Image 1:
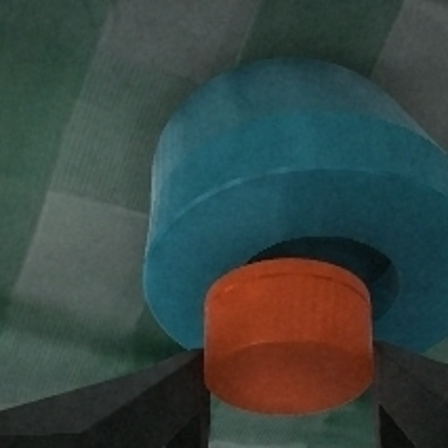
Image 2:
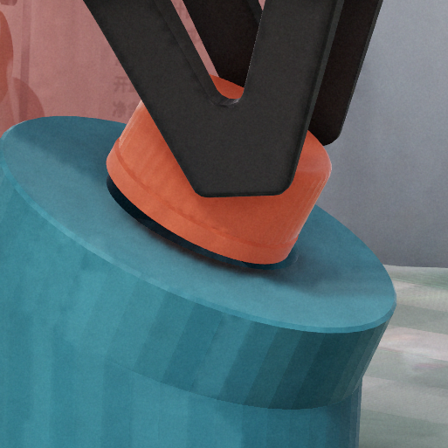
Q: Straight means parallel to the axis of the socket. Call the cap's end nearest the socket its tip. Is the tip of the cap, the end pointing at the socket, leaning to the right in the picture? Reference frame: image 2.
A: No

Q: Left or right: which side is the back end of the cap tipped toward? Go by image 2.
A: Right

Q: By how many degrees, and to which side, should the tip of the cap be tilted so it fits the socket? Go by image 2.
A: 5.1° to the right

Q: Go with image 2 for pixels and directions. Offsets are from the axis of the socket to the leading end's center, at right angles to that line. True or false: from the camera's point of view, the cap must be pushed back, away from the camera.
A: True

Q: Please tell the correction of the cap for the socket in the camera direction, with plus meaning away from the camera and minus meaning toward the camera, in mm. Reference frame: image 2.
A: +5.9 mm

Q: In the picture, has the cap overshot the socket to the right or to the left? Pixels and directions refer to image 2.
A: It has overshot to the left.

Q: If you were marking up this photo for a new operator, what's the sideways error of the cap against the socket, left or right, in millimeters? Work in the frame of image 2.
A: Left, 1.4 mm

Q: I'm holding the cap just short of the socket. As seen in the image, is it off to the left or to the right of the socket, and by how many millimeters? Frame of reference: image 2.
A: To the left, 1.4 mm
